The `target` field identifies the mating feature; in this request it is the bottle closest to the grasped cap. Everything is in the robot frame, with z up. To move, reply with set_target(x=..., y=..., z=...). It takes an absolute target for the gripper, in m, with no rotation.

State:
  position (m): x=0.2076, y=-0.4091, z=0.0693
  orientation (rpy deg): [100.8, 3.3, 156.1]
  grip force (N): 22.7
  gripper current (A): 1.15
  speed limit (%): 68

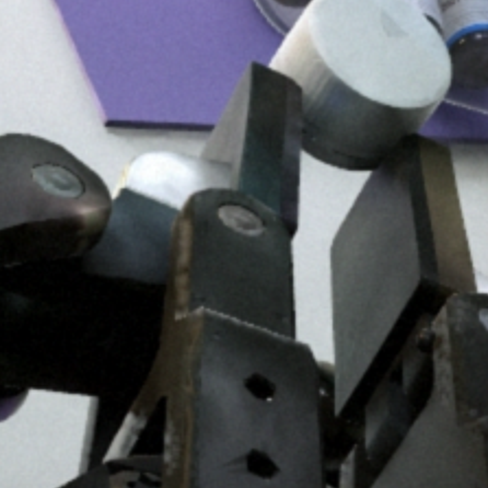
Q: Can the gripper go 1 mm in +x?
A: set_target(x=0.2086, y=-0.4091, z=0.0693)

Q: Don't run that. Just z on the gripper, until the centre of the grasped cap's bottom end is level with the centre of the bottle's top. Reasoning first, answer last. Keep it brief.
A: Now at x=0.2076, y=-0.4091, z=0.0693
Move by x=0.0000, y=0.0000, z=-0.0388
x: 0.2076 + 0.0000 = 0.2076
y: -0.4091 + 0.0000 = -0.4091
z: 0.0693 - 0.0388 = 0.0305
=> set_target(x=0.2076, y=-0.4091, z=0.0305)
